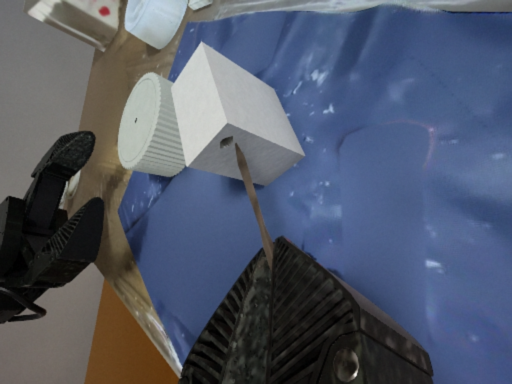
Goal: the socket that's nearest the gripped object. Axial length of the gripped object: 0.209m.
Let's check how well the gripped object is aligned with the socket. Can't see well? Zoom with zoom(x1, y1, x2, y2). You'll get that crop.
zoom(190, 100, 290, 200)
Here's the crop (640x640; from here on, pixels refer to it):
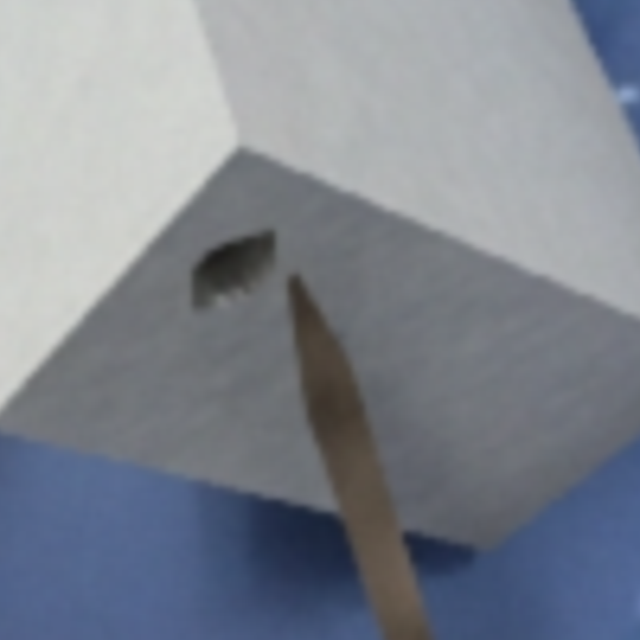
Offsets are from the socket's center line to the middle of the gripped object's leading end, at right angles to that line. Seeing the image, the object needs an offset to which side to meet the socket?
The left
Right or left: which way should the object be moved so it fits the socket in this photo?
left
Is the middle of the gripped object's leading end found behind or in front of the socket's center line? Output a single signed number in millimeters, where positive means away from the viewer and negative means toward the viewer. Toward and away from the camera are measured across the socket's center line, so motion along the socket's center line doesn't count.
3
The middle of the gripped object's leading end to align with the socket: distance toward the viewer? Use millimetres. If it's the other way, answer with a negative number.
3
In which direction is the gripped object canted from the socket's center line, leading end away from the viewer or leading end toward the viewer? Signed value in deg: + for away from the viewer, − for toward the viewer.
1.0
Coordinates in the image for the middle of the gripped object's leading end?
[292, 278]
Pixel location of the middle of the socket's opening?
[233, 271]
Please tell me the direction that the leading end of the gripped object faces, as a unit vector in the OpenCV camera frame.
[-0.28, -0.84, 0.47]
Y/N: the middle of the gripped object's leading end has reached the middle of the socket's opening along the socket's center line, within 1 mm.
yes
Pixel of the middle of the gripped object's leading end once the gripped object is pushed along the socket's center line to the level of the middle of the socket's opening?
[292, 277]
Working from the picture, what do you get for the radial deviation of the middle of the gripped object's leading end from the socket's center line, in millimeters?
5 mm
